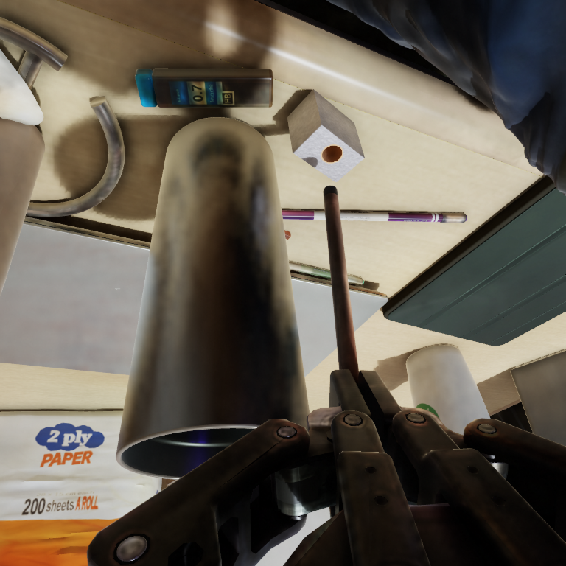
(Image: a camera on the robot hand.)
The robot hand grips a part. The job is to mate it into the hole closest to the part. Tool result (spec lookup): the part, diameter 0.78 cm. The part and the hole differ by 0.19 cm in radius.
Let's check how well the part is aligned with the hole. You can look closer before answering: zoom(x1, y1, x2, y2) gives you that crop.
zoom(260, 130, 380, 250)
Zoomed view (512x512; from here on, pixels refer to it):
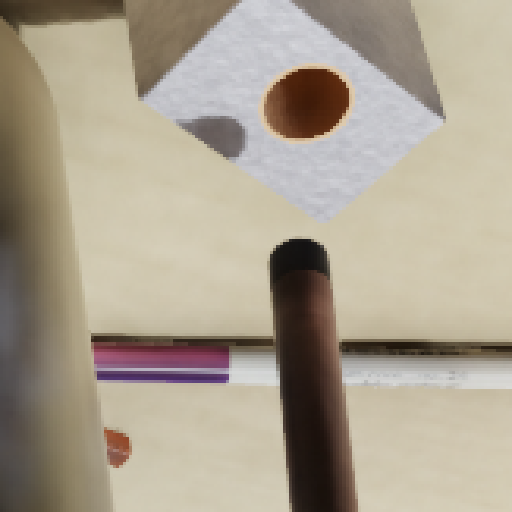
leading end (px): [297, 256]
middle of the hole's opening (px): [306, 104]
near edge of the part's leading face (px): [292, 233]
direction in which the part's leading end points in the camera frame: [-0.01, -0.81, 0.58]
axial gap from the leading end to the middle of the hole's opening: 25 mm
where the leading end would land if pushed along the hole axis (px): [272, 134]

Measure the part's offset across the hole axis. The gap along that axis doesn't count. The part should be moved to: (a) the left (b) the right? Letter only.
b

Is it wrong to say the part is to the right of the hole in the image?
Yes

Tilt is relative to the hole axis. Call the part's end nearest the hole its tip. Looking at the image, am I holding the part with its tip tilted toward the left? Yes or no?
No

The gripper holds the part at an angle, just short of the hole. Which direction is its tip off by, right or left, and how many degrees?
Right, 4 degrees

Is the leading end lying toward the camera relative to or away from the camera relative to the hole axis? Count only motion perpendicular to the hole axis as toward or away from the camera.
away

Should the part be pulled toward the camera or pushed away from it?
pulled
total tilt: 4 deg
